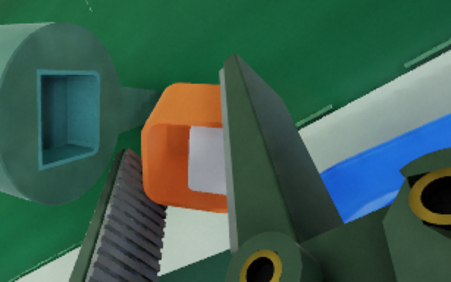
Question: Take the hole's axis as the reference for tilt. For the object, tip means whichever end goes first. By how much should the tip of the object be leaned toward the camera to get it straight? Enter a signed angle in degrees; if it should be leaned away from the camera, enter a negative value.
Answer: -15°
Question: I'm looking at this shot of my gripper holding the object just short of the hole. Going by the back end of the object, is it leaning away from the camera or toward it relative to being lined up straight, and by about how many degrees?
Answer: Away from the camera, 15°
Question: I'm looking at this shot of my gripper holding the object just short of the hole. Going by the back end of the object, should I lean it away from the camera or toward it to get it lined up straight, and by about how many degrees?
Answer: Toward the camera, 15°
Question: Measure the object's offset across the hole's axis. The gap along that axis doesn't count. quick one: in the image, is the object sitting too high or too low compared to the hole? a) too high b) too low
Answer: b
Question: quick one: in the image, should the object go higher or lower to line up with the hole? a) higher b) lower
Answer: a
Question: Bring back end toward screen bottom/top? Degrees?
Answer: Toward screen bottom, 3°
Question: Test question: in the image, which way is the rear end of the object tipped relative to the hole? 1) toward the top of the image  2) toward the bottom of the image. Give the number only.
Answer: 1
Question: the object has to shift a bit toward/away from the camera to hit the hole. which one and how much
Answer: toward, 3.3 mm
